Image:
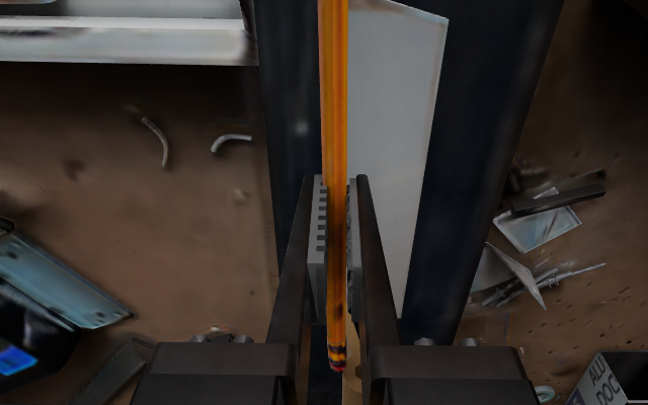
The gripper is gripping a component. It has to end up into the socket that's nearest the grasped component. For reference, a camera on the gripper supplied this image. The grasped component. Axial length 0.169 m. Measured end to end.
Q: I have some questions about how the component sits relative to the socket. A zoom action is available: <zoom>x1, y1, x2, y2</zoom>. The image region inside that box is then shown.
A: <zoom>270, 295, 380, 405</zoom>
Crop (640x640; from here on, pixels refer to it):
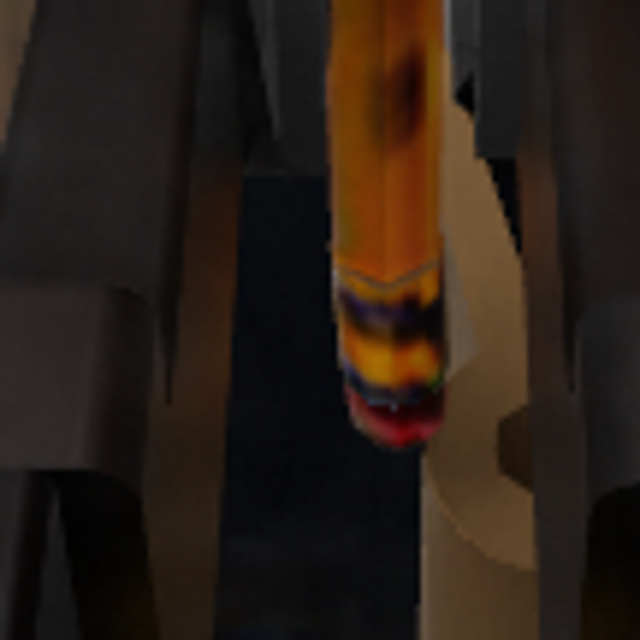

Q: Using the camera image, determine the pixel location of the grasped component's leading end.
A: [397, 416]

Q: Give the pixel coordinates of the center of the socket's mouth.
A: [550, 447]

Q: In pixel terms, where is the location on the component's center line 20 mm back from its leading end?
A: [393, 264]

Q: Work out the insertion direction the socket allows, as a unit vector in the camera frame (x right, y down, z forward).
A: [0.01, 0.80, 0.60]

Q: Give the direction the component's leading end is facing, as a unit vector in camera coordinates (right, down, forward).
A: [0.04, 0.80, 0.60]

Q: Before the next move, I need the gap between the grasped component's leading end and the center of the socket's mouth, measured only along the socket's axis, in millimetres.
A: 12.2 mm

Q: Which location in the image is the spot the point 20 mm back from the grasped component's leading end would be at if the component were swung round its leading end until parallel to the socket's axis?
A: [399, 265]

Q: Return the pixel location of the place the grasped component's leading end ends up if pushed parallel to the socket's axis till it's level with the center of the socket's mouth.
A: [396, 498]

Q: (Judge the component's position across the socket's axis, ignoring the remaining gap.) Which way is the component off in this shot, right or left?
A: It's off to the left.

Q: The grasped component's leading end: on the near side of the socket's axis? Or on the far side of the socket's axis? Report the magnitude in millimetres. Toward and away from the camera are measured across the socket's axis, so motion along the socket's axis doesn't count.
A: near side, 5.6 mm

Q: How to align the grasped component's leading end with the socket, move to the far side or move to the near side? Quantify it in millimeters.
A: far side, 5.6 mm

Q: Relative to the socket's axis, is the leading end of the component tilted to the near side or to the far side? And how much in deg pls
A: 0°

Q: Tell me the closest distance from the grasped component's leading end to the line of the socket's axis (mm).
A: 13.6 mm
